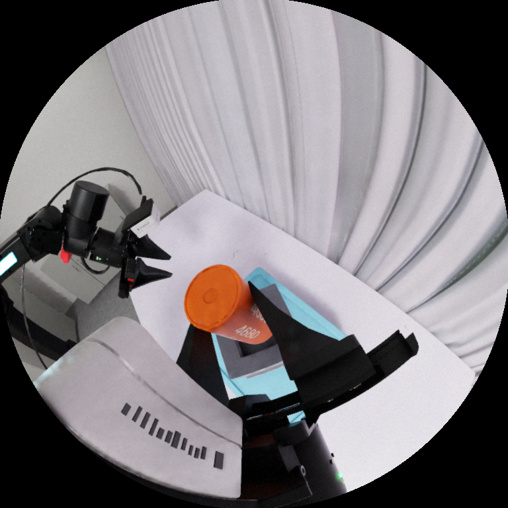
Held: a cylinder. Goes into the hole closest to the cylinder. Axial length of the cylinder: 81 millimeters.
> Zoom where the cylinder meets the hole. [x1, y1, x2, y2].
[180, 240, 320, 380]
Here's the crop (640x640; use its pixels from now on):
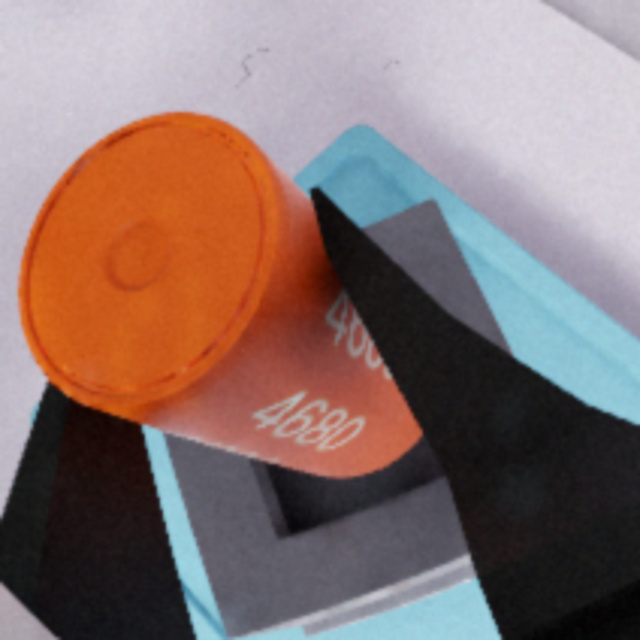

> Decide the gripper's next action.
Swing the cylinder's top 12 degrees right, pivoting on its bottom. Shift the cylinder 5.0 mm left and 4.1 mm down in the image. Then push it straight in.

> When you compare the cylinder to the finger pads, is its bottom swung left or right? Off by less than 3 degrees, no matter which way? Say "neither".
neither
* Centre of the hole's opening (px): [338, 412]
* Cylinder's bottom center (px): [345, 376]
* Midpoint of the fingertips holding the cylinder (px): [208, 274]
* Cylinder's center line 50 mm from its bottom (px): [237, 314]
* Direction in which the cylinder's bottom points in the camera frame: [0.38, 0.54, 0.76]
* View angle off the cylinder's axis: 25 degrees

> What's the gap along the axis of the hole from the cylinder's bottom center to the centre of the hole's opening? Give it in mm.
Can't tell exactly at this size: roughly 16 to 37 mm. A closer look would help.
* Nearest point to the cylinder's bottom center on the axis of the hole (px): [322, 394]
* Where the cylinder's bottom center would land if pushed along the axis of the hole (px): [358, 395]
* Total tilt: 12 degrees
